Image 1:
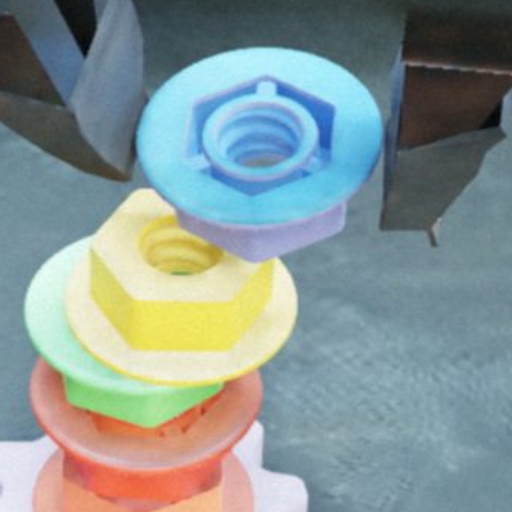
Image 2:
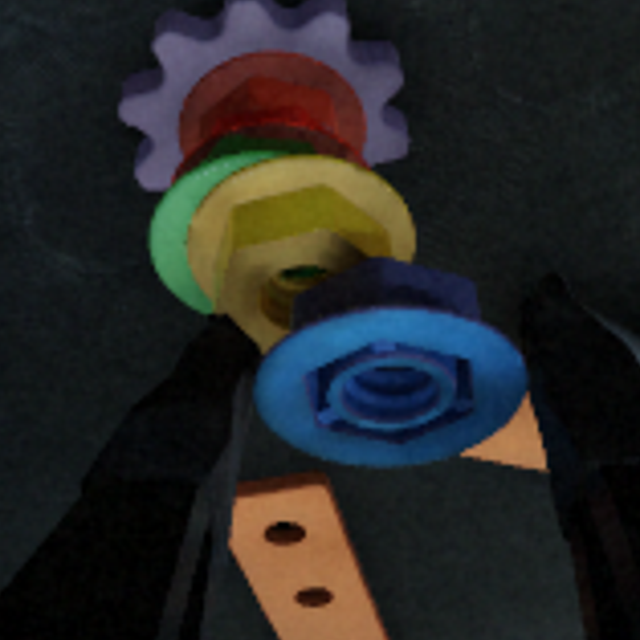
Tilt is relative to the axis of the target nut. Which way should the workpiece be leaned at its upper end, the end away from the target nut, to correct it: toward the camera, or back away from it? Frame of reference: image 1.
Back away from it

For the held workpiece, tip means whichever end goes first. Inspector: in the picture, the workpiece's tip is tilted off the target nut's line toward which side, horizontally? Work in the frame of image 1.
Right

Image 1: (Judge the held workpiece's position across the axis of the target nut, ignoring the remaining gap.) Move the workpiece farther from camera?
No

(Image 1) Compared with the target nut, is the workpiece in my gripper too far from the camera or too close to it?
It's too far from the camera.

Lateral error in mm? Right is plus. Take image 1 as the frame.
11.4 mm
